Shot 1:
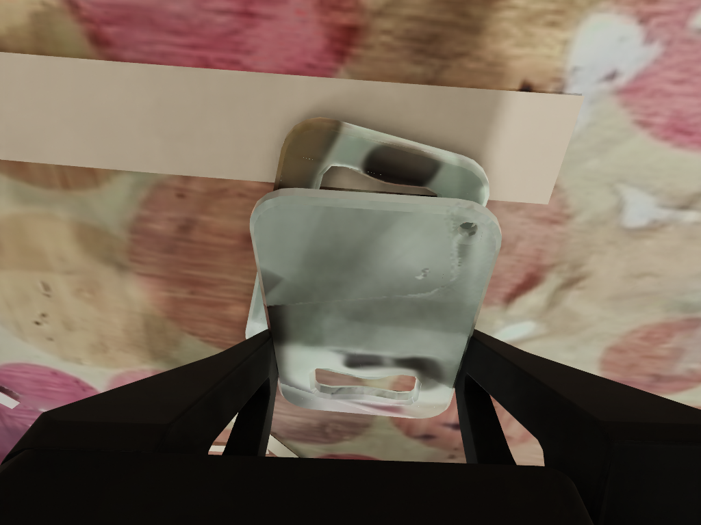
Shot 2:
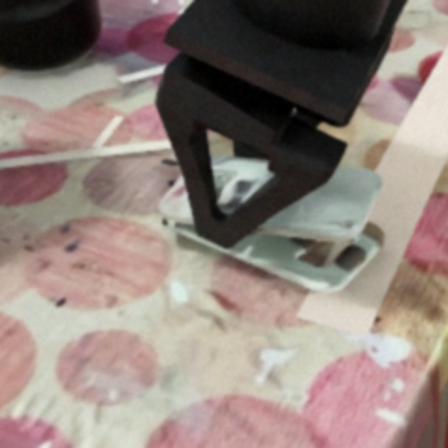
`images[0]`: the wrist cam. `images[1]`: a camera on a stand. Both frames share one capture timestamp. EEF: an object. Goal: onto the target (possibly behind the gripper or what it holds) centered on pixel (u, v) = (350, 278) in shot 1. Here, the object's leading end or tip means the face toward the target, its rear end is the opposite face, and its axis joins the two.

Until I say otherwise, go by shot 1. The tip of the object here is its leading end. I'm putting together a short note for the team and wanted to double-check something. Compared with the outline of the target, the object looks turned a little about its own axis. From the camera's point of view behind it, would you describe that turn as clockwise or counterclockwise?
Counterclockwise
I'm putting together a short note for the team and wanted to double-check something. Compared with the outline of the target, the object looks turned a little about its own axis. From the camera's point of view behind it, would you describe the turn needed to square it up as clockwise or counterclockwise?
Clockwise
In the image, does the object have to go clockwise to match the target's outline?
Yes.
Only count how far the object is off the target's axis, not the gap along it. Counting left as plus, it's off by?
-6 mm
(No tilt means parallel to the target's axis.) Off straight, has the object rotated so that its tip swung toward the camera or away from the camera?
Toward the camera
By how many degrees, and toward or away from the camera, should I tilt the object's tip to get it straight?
8 degrees, away from the camera.
